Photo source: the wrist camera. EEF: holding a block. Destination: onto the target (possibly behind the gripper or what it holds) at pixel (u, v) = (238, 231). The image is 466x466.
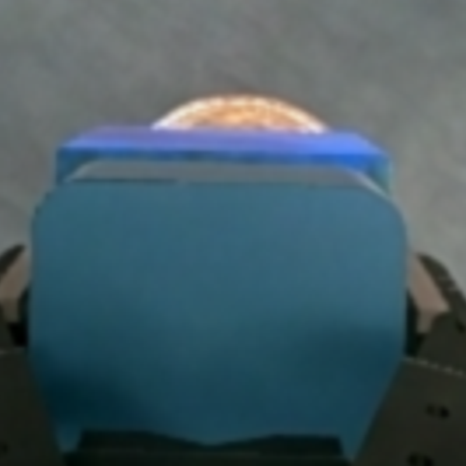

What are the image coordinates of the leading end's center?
(223, 259)
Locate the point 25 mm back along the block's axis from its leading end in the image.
(220, 296)
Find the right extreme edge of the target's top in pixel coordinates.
(377, 231)
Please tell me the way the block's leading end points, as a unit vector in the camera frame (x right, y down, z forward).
[0.02, 0.00, 1.00]
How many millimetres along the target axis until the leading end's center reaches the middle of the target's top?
Can't tell exactly when looking along the axis: probably 29 to 51 mm. A look from the side would settle it.
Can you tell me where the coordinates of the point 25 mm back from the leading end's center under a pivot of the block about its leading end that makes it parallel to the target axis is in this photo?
(221, 281)
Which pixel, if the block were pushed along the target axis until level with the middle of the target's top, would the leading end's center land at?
(225, 235)
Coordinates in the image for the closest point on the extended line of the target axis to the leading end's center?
(240, 255)
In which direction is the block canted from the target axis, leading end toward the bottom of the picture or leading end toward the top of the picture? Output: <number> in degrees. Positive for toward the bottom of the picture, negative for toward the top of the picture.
-7
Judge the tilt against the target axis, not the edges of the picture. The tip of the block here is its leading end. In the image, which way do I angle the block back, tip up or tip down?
Tip down
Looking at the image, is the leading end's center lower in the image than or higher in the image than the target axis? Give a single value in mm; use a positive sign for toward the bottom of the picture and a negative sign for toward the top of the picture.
1
